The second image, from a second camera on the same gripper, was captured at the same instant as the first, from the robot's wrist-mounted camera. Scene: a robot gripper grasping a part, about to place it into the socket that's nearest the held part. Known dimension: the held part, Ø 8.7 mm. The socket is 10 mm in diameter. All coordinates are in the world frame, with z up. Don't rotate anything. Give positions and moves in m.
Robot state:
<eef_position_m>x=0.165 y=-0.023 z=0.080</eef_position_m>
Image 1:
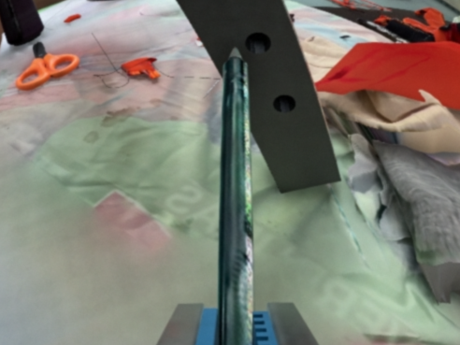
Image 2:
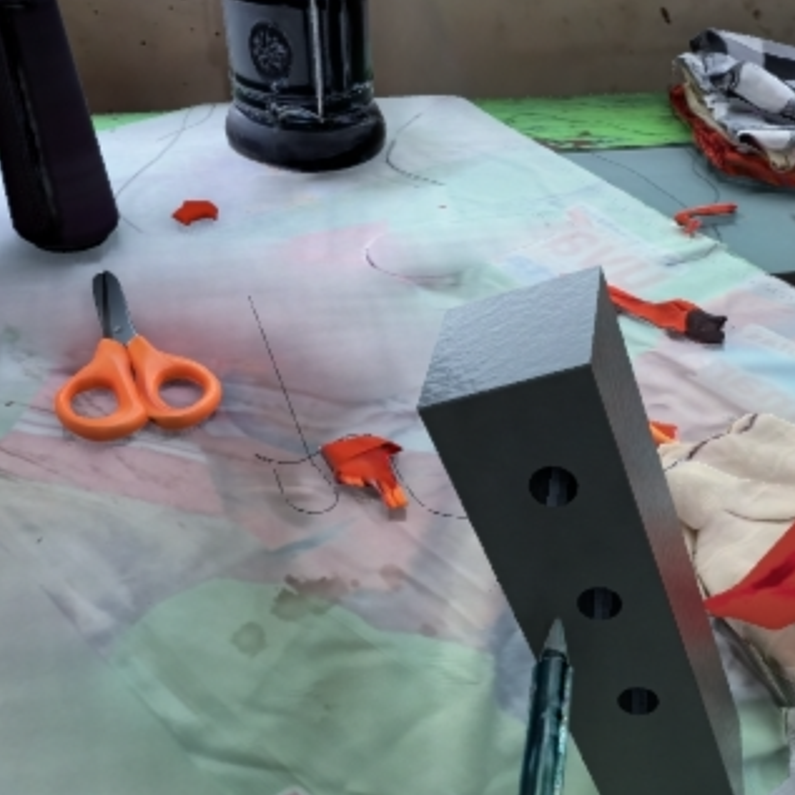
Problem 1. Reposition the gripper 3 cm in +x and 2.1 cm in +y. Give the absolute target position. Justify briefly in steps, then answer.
Now at x=0.165 y=-0.023 z=0.080
Move by x=0.030 y=0.021 z=0.000
x: 0.165 + 0.030 = 0.195
y: -0.023 + 0.021 = -0.002
z: 0.080 + 0.000 = 0.080
Answer: x=0.195 y=-0.002 z=0.080
